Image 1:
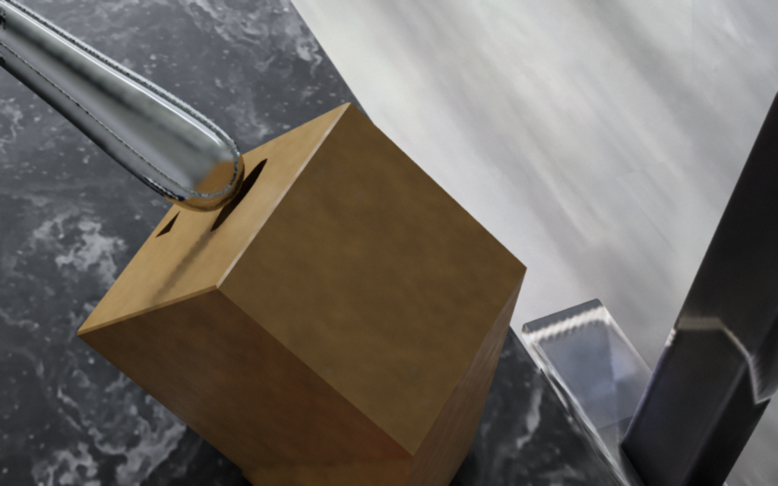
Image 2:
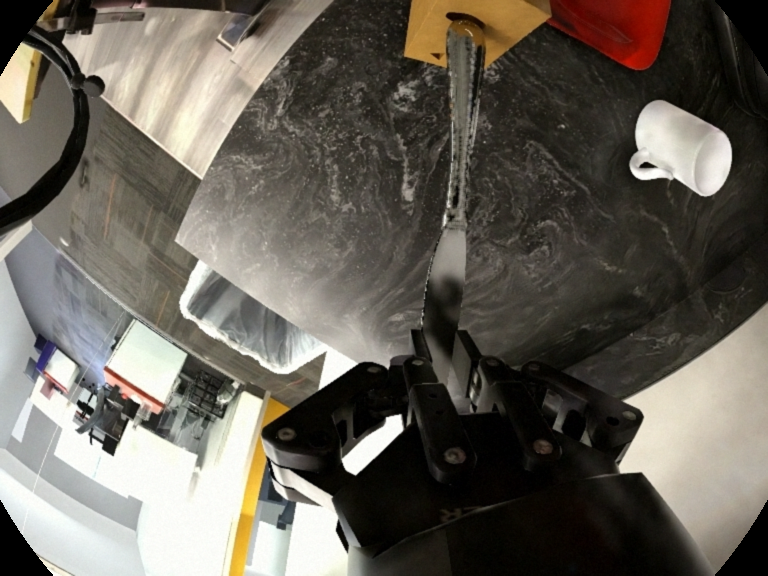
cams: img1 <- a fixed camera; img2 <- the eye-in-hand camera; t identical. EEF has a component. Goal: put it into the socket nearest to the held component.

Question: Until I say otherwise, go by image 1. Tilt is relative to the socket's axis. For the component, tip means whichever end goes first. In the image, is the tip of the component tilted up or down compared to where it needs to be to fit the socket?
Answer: up

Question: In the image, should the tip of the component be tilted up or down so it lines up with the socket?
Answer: down

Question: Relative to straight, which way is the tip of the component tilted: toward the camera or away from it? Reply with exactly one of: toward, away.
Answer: toward

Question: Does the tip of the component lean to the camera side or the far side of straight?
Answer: It leans to the camera side, by 3.9°.
